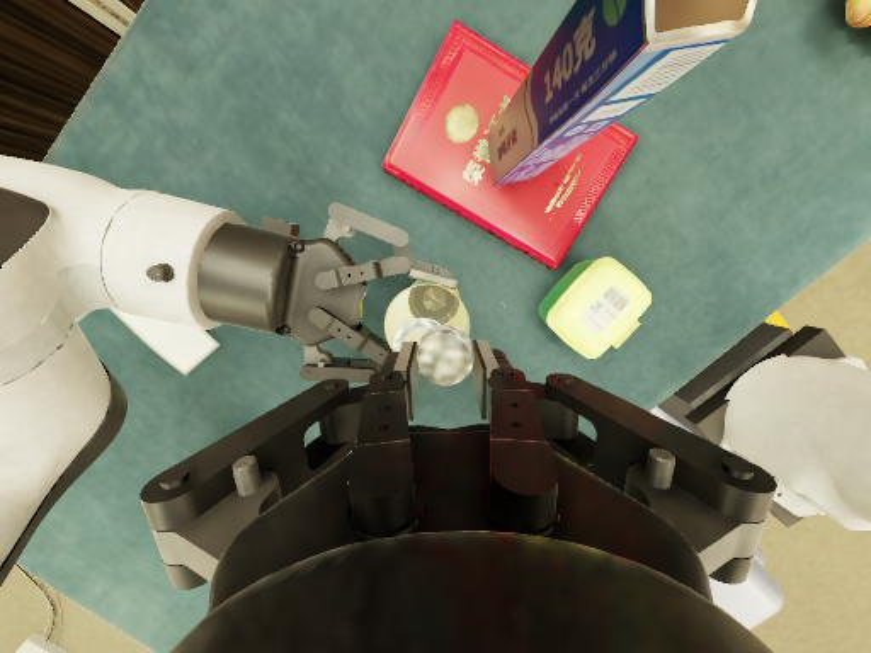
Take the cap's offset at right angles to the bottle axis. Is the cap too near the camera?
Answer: Yes
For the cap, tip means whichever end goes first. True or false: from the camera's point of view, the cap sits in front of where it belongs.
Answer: True
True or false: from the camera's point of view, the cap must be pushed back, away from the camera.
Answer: True
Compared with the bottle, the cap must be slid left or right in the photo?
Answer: Left
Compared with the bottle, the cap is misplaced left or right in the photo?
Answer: Right
